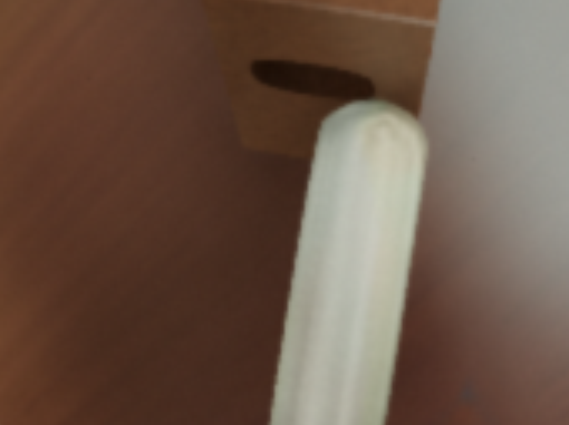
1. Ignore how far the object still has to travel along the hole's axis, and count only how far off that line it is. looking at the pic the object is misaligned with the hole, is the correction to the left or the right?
to the left

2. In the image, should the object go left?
Yes

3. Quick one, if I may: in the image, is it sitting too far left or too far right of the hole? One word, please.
right

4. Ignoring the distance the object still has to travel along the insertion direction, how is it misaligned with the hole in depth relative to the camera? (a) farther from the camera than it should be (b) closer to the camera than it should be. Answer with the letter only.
a

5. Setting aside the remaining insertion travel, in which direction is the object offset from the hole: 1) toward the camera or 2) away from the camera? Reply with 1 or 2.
2

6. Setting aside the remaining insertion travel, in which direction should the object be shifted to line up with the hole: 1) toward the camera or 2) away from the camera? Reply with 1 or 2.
1

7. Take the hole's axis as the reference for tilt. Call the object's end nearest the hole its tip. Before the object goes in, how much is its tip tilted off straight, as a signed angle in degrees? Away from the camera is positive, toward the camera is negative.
+11°

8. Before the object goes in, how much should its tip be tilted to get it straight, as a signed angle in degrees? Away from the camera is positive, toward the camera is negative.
-11°
